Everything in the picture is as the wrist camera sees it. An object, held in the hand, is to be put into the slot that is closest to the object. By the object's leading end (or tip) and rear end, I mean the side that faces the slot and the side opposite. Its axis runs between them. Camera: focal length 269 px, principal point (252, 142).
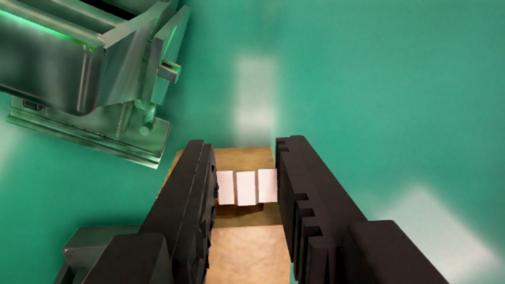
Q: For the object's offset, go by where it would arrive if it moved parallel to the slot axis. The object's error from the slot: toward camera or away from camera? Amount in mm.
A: Toward camera, 4 mm.
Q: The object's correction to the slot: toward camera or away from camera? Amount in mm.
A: Away from camera, 4 mm.
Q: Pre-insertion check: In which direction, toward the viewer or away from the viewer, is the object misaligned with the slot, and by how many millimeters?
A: Toward the viewer, 4 mm
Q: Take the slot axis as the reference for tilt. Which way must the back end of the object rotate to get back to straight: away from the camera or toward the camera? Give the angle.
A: Toward the camera, 2°
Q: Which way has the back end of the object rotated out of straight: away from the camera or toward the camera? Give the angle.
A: Away from the camera, 2°
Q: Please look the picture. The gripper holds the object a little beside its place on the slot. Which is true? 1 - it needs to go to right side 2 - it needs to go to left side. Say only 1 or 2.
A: 2
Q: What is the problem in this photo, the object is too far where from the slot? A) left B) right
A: B
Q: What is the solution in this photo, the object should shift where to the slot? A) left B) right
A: A
